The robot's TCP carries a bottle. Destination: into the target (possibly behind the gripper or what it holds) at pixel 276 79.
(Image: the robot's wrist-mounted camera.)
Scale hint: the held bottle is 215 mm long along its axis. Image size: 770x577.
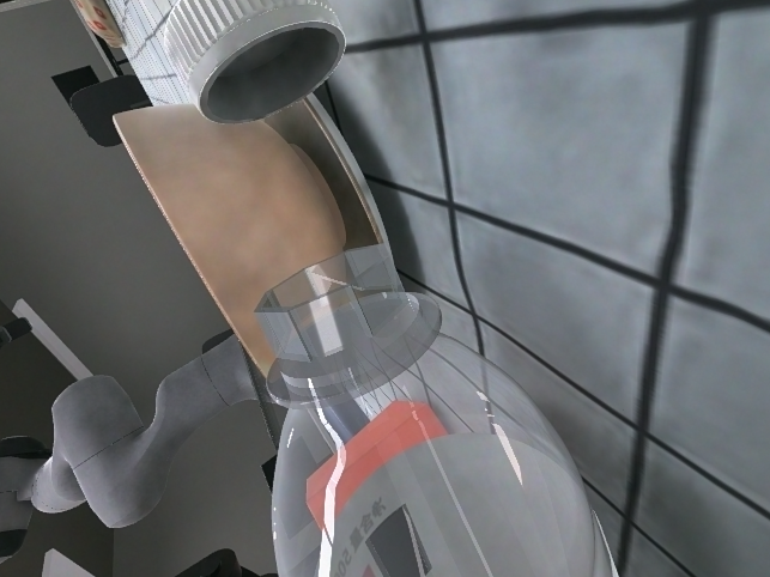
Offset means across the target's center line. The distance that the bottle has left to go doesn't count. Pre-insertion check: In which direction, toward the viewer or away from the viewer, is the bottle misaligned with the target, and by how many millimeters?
Toward the viewer, 5 mm

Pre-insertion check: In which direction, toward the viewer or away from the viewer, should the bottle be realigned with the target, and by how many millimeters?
Away from the viewer, 5 mm

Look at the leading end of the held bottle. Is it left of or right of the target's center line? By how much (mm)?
left, 10 mm

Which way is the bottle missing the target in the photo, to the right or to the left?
It's missing it to the left.

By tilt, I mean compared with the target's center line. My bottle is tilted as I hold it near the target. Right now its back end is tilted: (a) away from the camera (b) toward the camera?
a

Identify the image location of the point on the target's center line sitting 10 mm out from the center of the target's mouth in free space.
(304, 127)

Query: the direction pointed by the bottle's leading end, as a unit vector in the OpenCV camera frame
[-0.37, -0.91, -0.19]

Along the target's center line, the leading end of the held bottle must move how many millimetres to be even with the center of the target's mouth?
35 mm

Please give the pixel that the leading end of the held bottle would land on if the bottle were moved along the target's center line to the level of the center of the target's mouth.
(218, 93)

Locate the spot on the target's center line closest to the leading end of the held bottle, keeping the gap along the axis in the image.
(372, 245)

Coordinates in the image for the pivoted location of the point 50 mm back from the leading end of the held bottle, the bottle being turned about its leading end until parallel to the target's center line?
(474, 537)
